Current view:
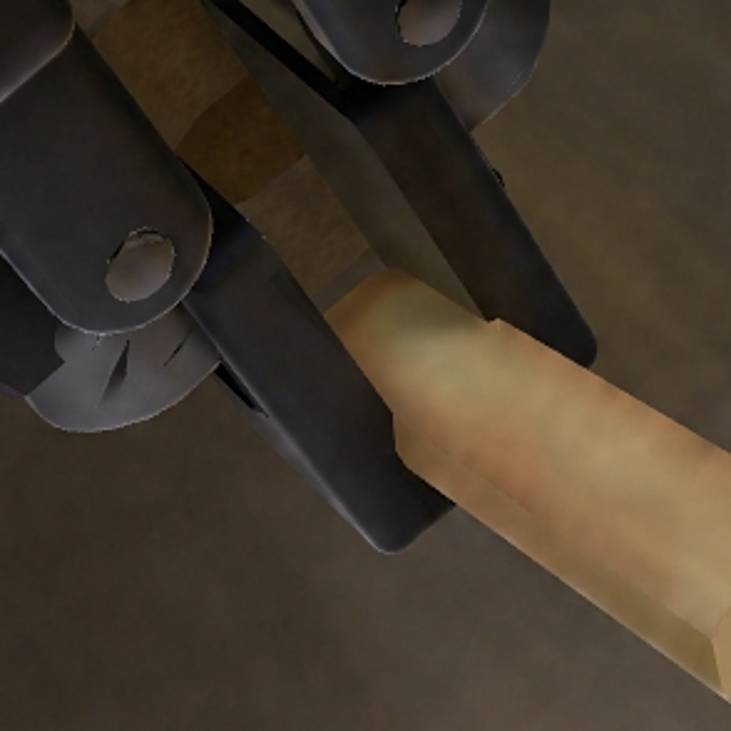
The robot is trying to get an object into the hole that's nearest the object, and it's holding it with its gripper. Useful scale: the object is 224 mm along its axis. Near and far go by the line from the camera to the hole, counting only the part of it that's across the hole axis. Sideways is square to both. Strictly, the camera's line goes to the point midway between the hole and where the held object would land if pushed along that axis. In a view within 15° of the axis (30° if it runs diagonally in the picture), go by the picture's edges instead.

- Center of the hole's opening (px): (257, 132)
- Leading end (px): (380, 343)
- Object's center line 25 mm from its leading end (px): (500, 431)
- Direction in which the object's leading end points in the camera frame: [-0.43, -0.23, 0.87]
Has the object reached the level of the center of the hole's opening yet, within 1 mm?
No
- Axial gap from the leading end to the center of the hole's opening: 17.8 mm
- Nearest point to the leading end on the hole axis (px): (390, 260)
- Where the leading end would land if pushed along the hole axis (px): (249, 214)
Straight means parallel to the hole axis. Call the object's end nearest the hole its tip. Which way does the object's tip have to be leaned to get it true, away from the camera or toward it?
Toward
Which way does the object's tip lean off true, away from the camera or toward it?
Away
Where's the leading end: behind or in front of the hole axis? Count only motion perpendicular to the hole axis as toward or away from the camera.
Behind
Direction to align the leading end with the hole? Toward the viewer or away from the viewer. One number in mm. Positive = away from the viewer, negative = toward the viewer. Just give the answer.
-6.8
